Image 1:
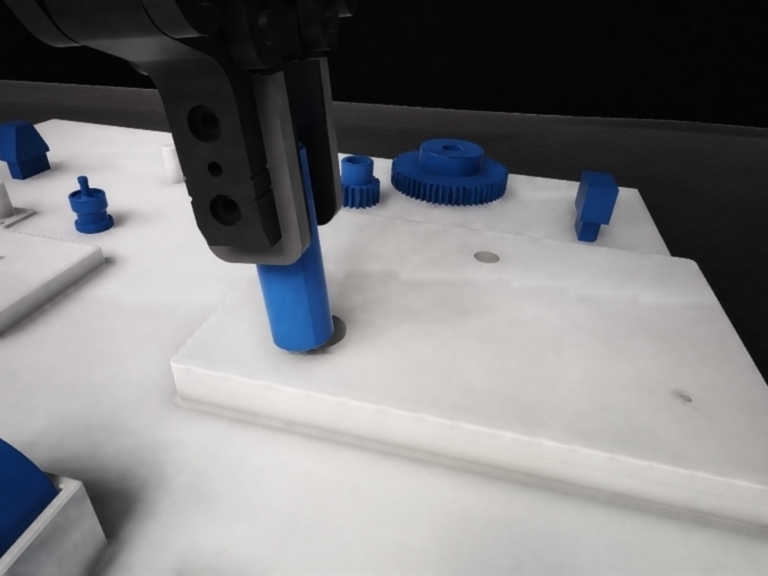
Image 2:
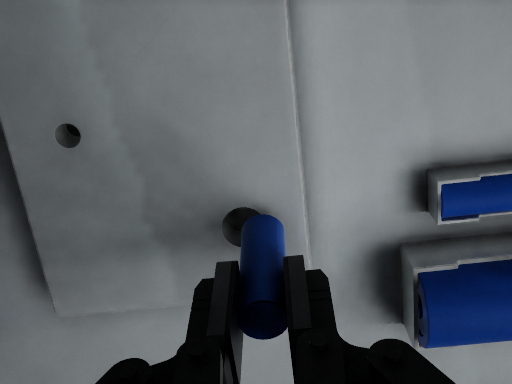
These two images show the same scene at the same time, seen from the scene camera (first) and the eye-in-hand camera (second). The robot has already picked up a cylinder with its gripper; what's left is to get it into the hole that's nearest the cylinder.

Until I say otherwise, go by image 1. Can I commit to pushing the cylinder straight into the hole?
No. Tilt the cylinder's tail end 7° to the right and 4° toward the viewer, pivoting on its leading end. Shift the cylinder 3.5 mm to the right and 6.4 mm away from the viewer. Then guide it straight in.
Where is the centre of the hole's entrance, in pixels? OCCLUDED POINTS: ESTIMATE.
(316, 329)
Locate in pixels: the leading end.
(303, 334)
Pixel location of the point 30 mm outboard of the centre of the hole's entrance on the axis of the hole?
(313, 232)
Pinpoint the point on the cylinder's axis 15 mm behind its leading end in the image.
(294, 284)
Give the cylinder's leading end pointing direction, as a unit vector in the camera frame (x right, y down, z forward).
[0.08, 0.87, 0.48]
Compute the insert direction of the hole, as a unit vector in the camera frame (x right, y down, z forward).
[-0.04, 0.85, 0.53]
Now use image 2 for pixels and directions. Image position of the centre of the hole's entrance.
(243, 227)
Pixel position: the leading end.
(262, 231)
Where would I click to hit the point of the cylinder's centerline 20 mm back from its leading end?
(263, 263)
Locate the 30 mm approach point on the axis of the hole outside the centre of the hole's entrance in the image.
(242, 266)
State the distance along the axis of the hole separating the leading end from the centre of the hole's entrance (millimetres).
3.4
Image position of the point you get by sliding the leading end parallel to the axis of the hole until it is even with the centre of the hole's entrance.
(262, 227)
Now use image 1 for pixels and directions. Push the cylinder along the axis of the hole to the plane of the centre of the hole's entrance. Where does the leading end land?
(304, 344)
